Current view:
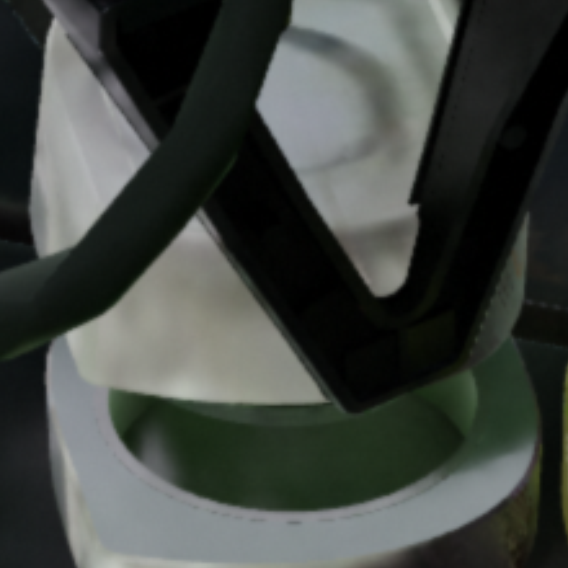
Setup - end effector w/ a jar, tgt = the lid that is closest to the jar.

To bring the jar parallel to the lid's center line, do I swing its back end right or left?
left
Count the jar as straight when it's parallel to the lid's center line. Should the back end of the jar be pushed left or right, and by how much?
Left, 3.9°
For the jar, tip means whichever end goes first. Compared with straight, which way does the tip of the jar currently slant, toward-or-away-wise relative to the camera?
Toward the camera
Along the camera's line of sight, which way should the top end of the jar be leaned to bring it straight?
Toward the camera
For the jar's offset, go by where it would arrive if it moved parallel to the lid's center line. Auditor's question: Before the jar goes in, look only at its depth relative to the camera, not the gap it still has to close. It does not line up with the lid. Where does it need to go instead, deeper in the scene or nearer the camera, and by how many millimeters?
Nearer the camera, 3.8 mm
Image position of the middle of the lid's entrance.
(292, 394)
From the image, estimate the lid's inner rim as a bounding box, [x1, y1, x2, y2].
[112, 285, 474, 508]
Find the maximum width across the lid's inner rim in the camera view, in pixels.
365 px
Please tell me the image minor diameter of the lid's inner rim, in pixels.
221 px
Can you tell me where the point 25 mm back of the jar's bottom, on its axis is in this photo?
(284, 121)
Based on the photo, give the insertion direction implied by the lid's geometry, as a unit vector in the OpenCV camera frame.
[0.00, 0.81, 0.58]
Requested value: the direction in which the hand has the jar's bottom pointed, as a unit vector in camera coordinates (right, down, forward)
[-0.07, 0.83, 0.55]
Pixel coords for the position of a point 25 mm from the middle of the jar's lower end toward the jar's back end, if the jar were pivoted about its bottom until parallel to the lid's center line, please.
(267, 127)
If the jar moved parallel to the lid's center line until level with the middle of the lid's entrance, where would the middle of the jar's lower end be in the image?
(269, 371)
